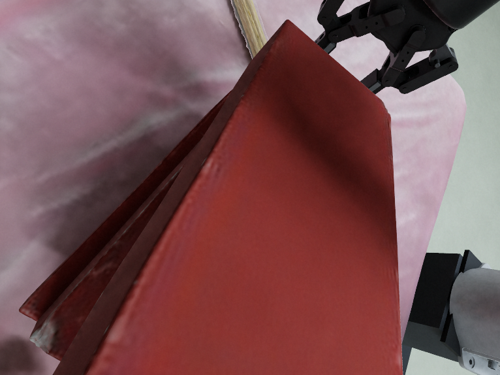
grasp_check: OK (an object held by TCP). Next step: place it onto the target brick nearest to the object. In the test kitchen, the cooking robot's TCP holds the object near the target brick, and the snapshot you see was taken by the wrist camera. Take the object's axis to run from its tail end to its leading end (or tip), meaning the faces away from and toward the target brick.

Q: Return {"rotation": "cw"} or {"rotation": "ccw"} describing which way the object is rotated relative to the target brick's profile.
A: {"rotation": "ccw"}
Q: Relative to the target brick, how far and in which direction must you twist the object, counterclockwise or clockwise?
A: Twist it 7° clockwise.
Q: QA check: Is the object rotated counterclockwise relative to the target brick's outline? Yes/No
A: Yes
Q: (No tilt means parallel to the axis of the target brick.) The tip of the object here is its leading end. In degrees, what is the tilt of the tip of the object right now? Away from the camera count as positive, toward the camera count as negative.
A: -13°
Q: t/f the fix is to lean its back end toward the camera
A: true
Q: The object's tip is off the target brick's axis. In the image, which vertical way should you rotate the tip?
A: Up
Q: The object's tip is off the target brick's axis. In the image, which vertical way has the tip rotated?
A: Down
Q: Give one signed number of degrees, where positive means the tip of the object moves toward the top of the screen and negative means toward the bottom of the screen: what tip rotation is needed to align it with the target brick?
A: 18
